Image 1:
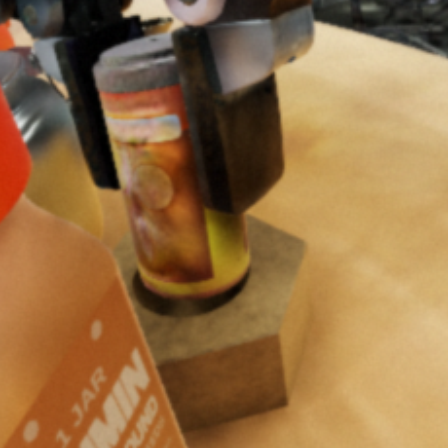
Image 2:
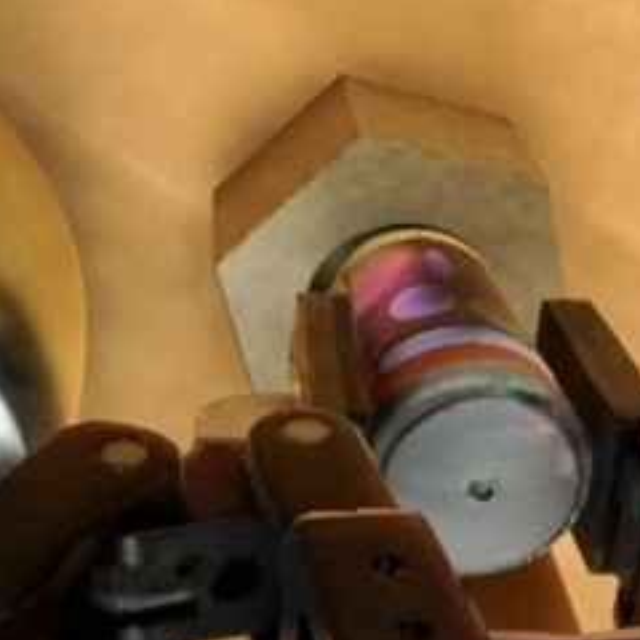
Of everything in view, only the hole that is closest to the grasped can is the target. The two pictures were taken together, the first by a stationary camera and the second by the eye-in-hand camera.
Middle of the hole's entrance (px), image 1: [190, 273]
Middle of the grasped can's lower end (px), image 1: [196, 269]
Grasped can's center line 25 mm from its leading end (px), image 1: [177, 177]
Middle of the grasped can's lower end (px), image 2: [411, 307]
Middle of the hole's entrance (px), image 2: [400, 308]
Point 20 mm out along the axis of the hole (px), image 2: [419, 376]
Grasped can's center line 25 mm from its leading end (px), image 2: [432, 377]
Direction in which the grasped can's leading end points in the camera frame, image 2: [-0.03, -0.28, 0.96]
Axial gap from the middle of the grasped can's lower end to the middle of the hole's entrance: 1.2 mm
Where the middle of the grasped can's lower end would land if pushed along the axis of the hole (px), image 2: [410, 303]
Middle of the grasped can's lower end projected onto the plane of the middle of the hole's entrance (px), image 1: [197, 272]

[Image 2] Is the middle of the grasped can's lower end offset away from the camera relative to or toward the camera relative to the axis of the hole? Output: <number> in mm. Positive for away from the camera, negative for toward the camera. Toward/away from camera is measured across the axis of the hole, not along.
-0.4

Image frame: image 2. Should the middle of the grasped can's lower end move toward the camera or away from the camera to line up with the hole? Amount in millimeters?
Away, 0.4 mm

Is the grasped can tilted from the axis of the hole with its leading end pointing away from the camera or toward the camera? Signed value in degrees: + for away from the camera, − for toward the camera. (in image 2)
+7

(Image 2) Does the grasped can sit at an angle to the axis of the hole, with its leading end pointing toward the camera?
No

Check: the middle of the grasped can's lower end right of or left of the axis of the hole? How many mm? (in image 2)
Right, 1.7 mm

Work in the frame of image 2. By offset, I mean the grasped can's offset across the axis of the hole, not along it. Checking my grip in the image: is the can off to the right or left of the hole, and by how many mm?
Right, 1.7 mm
